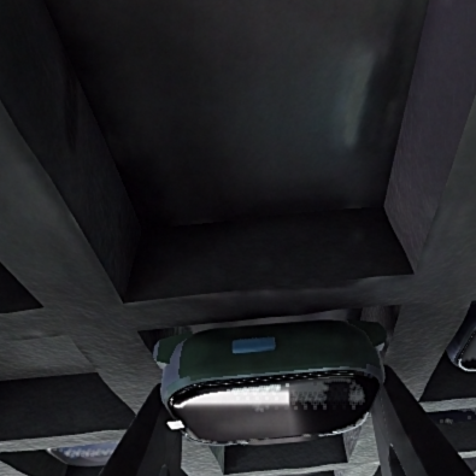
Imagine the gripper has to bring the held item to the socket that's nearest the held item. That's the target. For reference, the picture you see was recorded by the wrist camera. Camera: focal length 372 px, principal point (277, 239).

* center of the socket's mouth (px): (276, 375)
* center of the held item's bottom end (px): (271, 353)
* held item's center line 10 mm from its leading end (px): (274, 395)
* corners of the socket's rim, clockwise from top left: (133, 327), (403, 302), (369, 406), (192, 423)
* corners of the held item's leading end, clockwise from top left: (176, 324), (361, 310), (343, 375), (200, 387)
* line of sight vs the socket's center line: 65°
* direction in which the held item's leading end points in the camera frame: [-0.08, -0.72, 0.69]
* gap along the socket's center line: 1.8 mm
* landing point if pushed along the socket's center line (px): (270, 346)
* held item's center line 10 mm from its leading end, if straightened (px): (274, 395)
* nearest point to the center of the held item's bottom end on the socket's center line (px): (277, 381)

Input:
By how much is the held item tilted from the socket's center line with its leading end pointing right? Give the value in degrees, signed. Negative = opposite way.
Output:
0

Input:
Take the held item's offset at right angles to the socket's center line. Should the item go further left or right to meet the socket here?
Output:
right

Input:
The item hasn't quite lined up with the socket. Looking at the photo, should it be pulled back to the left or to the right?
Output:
It should be pulled back to the right.

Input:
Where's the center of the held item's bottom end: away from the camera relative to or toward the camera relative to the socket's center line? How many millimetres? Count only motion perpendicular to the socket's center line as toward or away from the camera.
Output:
toward, 16.0 mm
